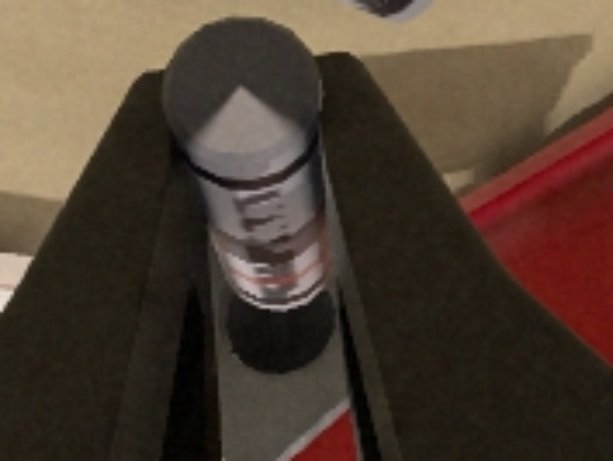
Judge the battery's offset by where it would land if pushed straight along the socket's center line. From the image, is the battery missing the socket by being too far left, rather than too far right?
No
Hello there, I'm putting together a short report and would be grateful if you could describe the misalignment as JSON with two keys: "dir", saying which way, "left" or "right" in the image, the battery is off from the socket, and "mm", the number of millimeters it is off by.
{"dir": "right", "mm": 1.4}
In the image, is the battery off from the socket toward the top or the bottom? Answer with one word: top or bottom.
top
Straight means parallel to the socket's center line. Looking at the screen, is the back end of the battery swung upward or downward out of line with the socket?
upward
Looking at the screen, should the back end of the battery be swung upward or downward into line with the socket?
downward
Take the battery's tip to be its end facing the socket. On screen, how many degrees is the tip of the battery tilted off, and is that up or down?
7°, down
